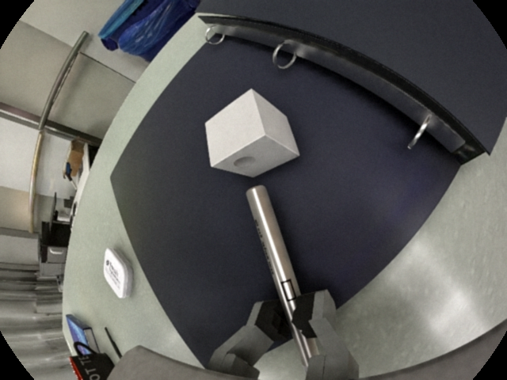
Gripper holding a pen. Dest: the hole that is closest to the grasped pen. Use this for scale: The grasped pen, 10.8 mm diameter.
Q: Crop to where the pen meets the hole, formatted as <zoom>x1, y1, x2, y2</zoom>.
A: <zoom>190, 130, 320, 260</zoom>
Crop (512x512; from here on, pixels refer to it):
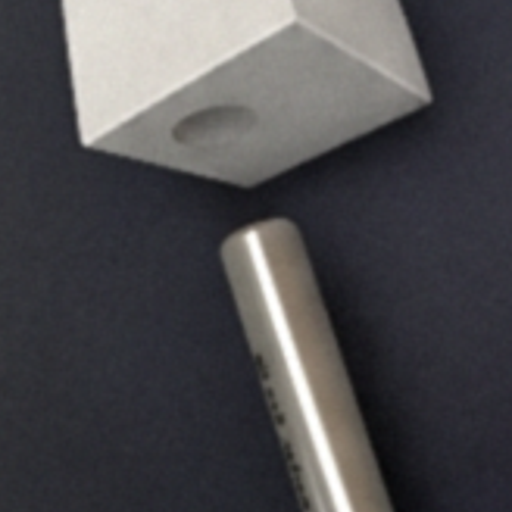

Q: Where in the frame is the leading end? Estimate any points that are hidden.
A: (256, 233)

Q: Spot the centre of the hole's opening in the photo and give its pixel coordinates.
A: (215, 126)

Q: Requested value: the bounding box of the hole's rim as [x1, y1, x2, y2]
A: [172, 104, 259, 145]

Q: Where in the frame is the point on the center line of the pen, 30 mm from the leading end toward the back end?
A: (327, 450)

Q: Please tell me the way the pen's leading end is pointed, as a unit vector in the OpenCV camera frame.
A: [-0.30, -0.91, 0.28]

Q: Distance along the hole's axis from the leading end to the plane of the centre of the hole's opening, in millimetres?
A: 17.4 mm

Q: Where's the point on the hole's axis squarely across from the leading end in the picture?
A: (240, 240)

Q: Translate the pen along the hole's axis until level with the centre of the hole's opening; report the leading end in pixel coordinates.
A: (230, 117)

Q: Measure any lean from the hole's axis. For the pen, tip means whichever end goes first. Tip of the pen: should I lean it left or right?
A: Right.

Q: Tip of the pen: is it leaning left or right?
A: Left.

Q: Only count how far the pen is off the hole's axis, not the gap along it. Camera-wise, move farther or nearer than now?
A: Farther

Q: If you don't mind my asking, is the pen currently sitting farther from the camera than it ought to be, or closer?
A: closer
